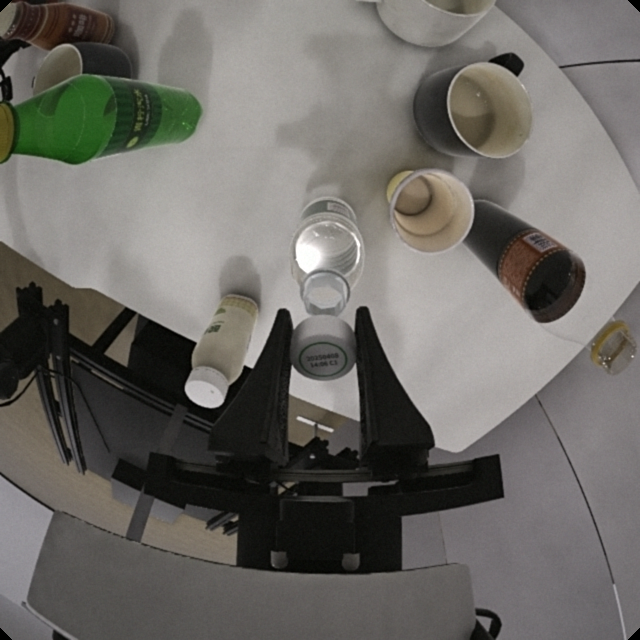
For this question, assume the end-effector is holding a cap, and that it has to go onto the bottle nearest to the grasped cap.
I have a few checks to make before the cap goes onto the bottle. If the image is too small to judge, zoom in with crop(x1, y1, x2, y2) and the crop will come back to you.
crop(220, 250, 370, 400)
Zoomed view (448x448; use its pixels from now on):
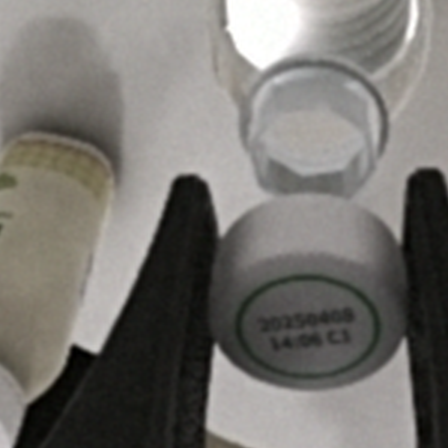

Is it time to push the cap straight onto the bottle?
No. Tilt the cap's back end 3° toward the camera, pivoting on its leading end. Then slide it straight on.
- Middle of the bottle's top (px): (312, 159)
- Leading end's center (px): (309, 268)
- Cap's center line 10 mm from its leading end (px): (308, 310)
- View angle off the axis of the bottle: 31°
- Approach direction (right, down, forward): [0.03, -0.56, 0.83]
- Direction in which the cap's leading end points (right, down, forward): [0.03, -0.60, 0.80]
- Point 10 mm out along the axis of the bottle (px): (311, 187)
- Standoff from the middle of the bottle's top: 34 mm
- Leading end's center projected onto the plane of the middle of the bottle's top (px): (313, 160)
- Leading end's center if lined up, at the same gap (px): (308, 267)
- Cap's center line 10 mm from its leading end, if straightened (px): (308, 308)
